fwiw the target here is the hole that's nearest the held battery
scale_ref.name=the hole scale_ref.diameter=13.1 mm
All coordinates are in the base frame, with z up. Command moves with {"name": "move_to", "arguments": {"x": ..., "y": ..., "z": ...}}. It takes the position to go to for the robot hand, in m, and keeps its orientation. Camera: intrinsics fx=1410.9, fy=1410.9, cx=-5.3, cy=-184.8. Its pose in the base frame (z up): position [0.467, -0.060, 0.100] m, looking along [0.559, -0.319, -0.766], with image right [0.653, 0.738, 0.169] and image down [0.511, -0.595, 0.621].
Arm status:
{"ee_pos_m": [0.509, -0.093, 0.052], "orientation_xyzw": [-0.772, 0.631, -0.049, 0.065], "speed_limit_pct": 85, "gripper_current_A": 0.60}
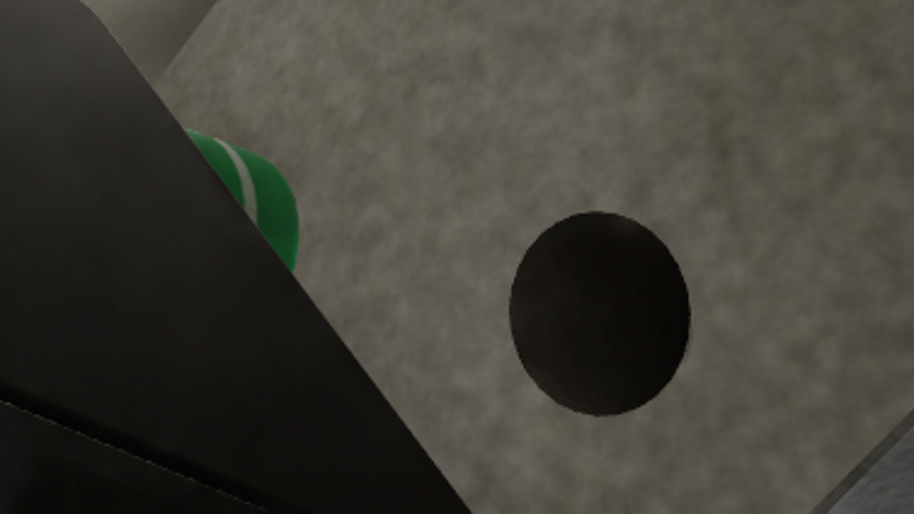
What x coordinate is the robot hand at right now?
0.509 m
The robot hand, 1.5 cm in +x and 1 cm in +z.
{"name": "move_to", "arguments": {"x": 0.524, "y": -0.093, "z": 0.062}}
